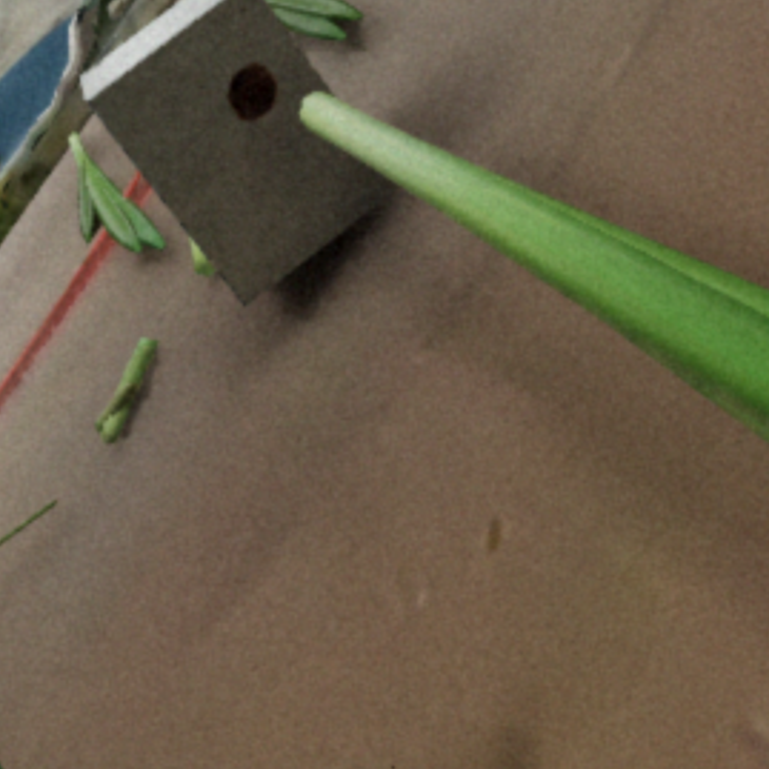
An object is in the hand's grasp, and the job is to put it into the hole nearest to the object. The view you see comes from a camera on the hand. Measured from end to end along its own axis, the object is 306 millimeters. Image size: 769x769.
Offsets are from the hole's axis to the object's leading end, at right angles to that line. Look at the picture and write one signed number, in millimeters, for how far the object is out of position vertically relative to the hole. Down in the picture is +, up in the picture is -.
+0.8 mm

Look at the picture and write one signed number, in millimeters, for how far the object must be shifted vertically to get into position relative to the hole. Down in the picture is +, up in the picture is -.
-0.8 mm

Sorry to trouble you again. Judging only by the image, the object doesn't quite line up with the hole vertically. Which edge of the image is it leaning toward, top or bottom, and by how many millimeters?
Bottom, 0.8 mm

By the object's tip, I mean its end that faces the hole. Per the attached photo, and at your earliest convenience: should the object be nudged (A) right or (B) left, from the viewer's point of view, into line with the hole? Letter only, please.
B

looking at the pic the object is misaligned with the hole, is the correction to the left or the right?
to the left
